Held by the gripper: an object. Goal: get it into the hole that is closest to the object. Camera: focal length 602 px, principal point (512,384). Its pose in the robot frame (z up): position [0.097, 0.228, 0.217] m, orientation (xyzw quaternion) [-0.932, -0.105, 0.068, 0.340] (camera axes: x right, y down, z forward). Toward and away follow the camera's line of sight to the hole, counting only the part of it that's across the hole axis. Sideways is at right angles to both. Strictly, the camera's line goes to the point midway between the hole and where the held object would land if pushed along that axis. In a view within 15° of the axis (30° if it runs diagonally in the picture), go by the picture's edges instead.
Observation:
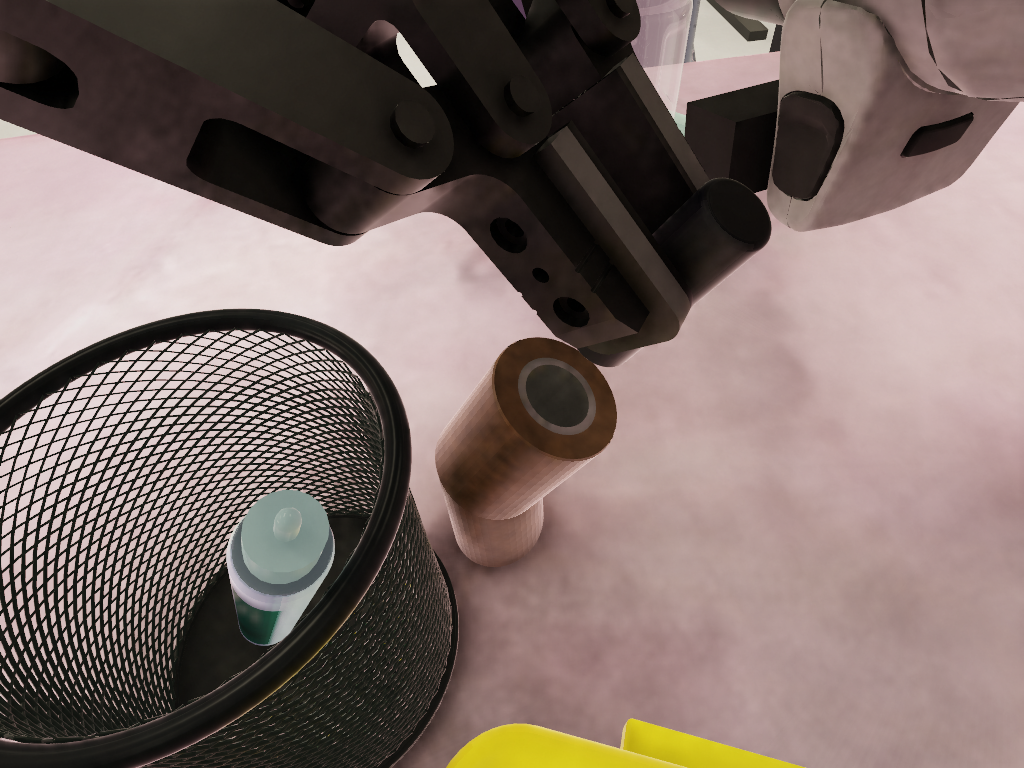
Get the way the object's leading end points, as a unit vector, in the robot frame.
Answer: [-0.47, 0.17, -0.87]

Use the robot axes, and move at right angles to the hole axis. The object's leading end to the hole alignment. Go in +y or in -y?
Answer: -y

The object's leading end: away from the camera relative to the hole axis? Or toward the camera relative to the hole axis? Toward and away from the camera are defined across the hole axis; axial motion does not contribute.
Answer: away

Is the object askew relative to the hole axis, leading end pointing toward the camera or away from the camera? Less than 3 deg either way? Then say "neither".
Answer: away

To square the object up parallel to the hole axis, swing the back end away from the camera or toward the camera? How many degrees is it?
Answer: away, 9 deg

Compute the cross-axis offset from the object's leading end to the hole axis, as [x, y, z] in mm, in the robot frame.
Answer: [1.3, -2.8, -0.7]

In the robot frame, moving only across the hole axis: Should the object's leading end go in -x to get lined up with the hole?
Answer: no
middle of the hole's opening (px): (557,395)
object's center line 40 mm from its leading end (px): (724,224)
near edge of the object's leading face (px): (581,354)
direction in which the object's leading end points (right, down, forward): [-0.36, 0.37, 0.86]
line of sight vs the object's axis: 40 deg
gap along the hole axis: 21.4 mm
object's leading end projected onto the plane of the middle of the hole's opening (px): (554,383)
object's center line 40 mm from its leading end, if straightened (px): (729,199)
